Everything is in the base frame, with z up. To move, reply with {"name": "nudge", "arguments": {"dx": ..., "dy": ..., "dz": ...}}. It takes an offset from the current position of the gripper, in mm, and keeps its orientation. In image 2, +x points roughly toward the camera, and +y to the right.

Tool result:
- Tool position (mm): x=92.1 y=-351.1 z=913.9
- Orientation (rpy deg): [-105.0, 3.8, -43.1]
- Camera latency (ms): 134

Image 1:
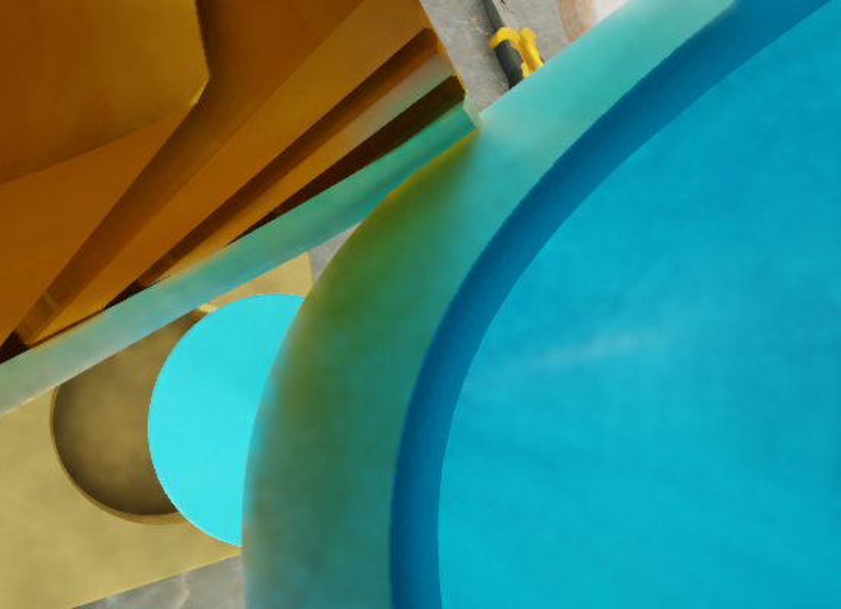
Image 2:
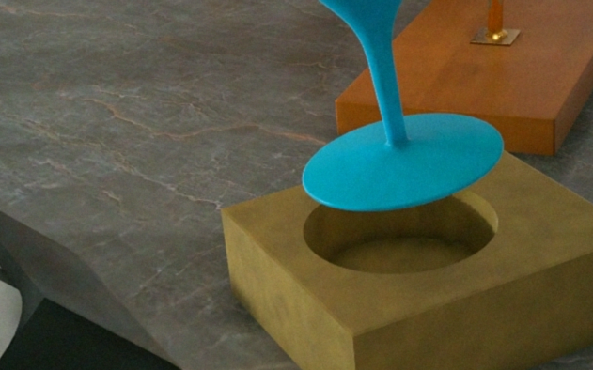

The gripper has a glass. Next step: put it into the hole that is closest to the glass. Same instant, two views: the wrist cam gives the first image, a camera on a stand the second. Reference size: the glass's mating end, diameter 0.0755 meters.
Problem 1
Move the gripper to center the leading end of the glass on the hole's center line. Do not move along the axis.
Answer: {"name": "nudge", "arguments": {"dx": -24.5, "dy": 1.3, "dz": 0.0}}
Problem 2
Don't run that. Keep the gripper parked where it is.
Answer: {"name": "nudge", "arguments": {"dx": 0.0, "dy": 0.0, "dz": 0.0}}
